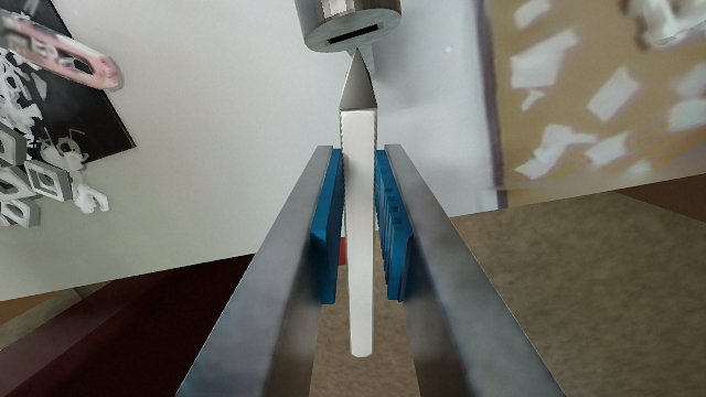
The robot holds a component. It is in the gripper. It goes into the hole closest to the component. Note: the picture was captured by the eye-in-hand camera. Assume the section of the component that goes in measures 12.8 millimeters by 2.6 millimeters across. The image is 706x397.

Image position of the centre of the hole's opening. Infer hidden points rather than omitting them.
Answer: (352, 34)
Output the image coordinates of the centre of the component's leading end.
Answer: (357, 46)
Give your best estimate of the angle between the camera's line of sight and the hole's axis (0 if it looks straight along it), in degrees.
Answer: 73
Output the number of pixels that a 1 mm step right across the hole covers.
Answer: 3.5
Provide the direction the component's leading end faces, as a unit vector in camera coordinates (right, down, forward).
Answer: [-0.03, -0.92, -0.40]
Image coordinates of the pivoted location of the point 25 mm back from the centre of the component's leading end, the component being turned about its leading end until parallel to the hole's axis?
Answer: (372, 132)
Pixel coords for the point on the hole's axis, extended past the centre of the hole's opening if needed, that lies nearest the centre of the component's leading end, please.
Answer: (354, 47)
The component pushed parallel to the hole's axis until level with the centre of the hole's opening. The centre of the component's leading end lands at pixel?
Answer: (355, 33)
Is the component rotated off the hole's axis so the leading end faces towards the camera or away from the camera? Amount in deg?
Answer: 3° towards
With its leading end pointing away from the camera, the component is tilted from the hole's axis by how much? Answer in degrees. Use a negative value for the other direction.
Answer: -3
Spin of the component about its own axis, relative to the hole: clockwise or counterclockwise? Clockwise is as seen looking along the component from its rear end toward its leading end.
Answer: clockwise
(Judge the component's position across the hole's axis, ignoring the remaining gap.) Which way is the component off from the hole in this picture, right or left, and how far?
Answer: Right, 1 mm
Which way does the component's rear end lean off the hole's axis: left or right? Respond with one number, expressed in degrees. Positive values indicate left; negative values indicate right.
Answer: 11
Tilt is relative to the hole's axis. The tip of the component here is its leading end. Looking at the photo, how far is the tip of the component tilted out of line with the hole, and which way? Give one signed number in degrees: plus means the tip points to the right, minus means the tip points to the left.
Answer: 11°
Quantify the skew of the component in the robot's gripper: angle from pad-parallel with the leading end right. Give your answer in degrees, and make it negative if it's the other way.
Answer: 0
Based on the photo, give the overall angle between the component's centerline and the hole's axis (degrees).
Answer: 11
